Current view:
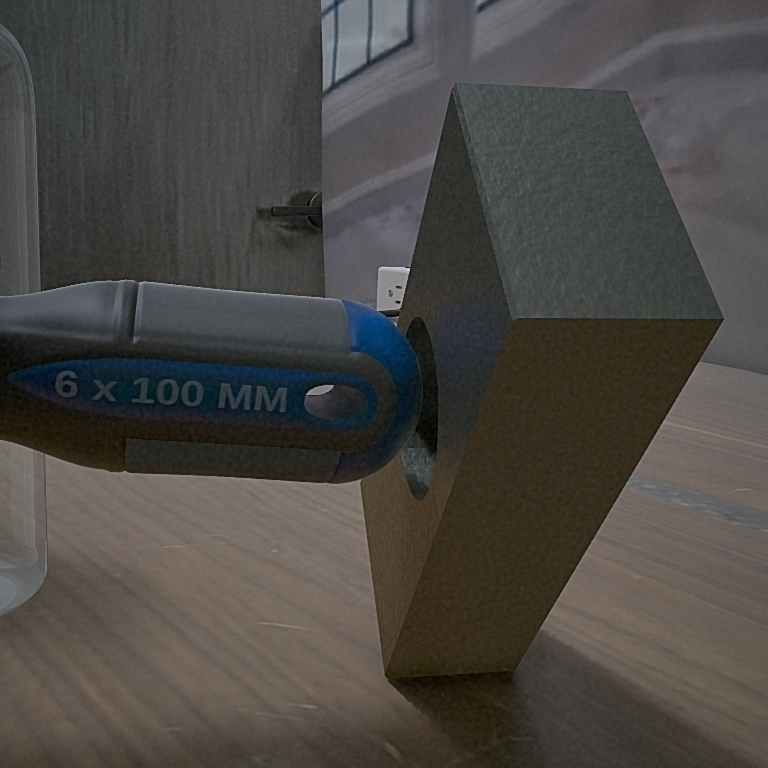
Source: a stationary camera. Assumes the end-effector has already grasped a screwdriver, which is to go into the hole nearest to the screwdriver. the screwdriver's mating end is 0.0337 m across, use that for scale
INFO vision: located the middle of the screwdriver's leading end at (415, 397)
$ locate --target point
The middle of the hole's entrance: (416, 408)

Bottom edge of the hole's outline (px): (417, 500)
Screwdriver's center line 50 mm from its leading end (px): (144, 378)
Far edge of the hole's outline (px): (398, 408)
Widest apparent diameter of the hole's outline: 183 px
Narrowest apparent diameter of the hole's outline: 40 px
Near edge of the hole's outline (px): (438, 408)
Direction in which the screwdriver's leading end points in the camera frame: [0.97, 0.07, 0.23]
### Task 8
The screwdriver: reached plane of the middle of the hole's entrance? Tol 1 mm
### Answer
Yes
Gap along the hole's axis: 1 mm
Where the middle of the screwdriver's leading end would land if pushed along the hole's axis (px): (418, 397)
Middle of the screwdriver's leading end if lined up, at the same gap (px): (413, 408)
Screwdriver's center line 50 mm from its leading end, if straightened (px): (143, 400)
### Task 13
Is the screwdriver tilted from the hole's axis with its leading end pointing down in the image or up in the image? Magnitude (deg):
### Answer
Down, 4.4°
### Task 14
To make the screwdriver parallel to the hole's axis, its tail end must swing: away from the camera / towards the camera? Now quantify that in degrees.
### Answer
Away, 2.7°
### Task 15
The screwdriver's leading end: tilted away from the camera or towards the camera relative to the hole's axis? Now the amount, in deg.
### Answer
Away, 2.7°
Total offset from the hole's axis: 3 mm
